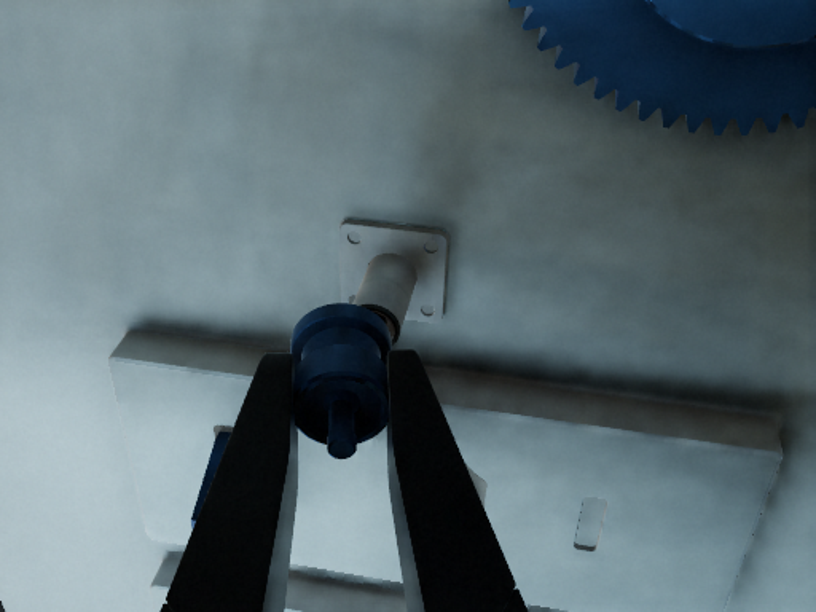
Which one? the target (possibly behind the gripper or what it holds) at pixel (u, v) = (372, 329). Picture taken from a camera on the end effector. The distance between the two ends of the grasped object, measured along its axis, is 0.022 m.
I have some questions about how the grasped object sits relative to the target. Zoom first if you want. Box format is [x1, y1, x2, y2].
[210, 290, 420, 500]
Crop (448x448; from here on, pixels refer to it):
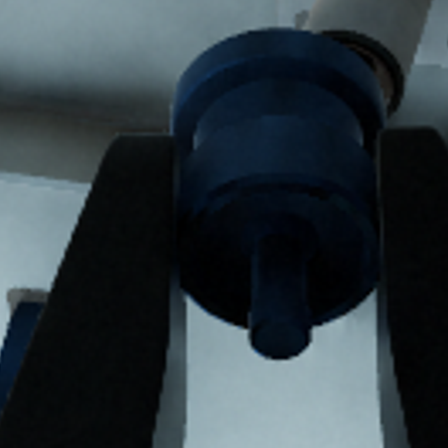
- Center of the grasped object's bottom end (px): [278, 110]

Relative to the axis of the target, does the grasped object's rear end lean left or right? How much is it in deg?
14° right

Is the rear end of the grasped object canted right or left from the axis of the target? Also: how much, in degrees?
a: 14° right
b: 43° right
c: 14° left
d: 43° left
a
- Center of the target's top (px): [345, 83]
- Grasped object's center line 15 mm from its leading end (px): [279, 257]
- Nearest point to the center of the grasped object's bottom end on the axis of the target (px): [333, 114]

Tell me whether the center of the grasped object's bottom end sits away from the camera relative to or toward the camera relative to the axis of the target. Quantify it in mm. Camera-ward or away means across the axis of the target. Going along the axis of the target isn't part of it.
1.4 mm away
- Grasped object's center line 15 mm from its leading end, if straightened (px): [220, 254]
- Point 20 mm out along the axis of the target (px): [276, 273]
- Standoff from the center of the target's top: 3.7 mm
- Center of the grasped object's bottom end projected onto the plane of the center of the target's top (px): [291, 78]
